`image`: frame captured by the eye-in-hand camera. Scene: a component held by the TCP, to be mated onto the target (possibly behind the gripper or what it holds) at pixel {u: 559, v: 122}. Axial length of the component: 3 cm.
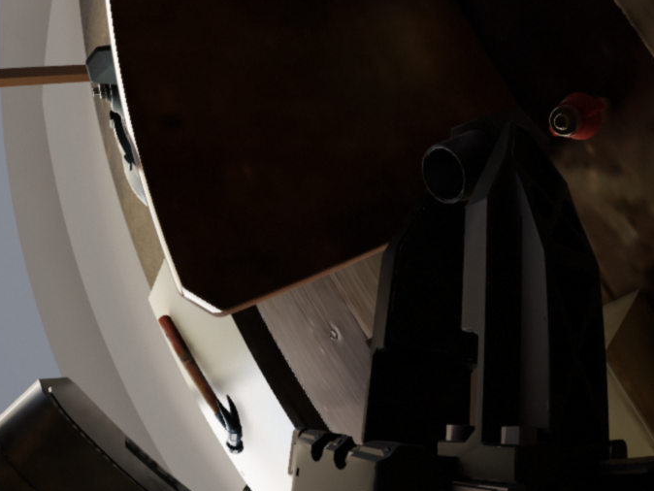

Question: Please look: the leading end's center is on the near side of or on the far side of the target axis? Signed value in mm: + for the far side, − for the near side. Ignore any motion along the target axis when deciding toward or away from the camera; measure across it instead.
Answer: 2.0
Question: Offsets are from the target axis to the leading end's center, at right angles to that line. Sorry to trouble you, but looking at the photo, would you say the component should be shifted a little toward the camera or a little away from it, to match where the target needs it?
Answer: toward
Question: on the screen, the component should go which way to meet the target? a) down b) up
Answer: b
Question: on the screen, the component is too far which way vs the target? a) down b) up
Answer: a
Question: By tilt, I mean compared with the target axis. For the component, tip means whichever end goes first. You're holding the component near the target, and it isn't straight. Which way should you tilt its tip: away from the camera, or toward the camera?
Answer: away
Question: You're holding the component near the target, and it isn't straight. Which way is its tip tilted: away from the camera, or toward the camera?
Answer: toward
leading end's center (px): [514, 149]
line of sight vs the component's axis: 36.5°
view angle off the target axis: 22.7°
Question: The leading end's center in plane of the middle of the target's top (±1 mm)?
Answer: no
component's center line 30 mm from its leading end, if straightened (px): [454, 170]
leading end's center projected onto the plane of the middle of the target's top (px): [557, 134]
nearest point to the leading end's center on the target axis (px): [516, 135]
